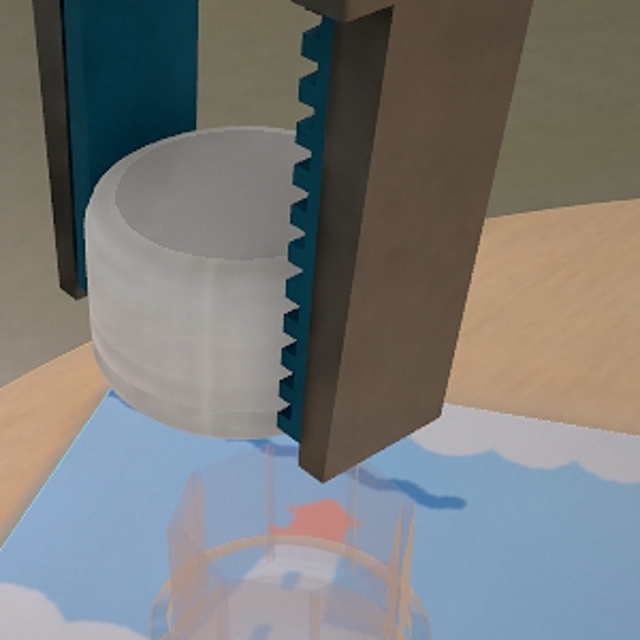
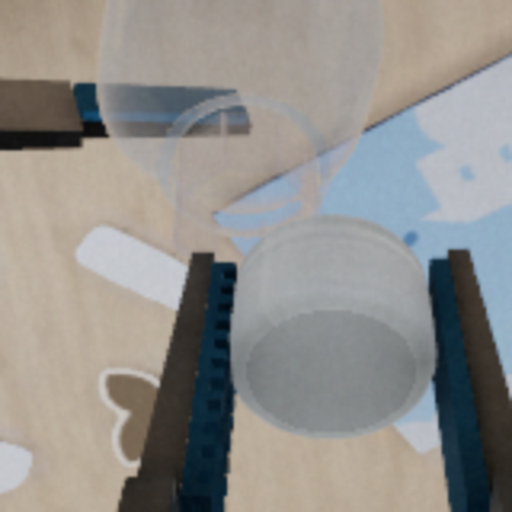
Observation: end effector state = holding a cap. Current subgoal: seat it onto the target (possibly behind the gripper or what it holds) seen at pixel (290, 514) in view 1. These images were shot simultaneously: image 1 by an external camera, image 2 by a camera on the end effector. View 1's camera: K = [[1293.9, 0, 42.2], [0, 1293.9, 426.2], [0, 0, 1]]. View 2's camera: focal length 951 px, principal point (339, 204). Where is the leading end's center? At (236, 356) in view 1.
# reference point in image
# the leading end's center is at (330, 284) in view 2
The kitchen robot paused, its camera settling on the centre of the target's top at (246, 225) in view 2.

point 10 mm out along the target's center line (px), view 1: (290, 442)
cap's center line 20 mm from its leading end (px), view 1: (240, 205)
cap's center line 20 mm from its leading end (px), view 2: (331, 366)
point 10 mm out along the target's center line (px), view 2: (248, 260)
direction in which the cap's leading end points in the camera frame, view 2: [-0.01, -0.56, 0.83]
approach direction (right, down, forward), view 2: [-0.11, -0.58, 0.81]
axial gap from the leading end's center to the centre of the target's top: 13 mm
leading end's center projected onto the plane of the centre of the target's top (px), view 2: (323, 240)
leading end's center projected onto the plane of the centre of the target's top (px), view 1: (239, 444)

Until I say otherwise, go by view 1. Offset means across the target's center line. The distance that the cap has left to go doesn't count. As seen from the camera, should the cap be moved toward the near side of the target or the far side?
near

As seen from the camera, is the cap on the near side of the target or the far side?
far

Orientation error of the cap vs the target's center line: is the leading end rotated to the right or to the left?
left

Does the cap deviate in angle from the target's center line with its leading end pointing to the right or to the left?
left

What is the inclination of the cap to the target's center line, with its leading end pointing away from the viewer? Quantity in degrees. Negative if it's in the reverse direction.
5

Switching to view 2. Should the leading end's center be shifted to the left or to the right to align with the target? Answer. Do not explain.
left

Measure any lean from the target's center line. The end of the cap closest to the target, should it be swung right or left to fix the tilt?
It should be swung left.

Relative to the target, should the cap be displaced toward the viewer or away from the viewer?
Toward the viewer

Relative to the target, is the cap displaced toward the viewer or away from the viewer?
Away from the viewer
